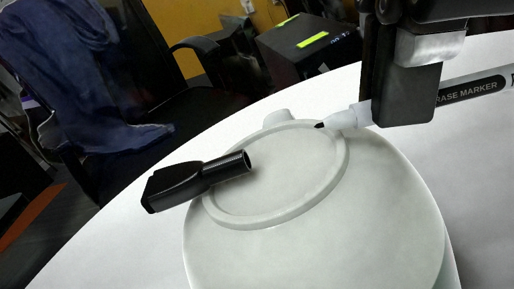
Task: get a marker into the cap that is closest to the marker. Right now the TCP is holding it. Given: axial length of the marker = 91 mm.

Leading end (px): [313, 127]
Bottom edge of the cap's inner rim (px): [250, 168]
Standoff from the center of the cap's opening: 30 mm
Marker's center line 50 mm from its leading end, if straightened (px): [445, 79]
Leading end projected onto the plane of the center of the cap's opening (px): [244, 152]
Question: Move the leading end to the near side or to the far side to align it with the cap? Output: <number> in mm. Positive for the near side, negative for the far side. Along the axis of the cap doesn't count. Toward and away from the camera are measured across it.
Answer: -1
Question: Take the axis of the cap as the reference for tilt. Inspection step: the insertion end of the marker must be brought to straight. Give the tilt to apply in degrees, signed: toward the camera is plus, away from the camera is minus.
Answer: -12°
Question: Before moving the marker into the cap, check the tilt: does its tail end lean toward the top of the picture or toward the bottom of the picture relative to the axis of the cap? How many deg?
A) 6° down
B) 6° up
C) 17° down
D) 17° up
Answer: A
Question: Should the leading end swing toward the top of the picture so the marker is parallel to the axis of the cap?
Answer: No
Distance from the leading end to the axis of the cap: 3 mm
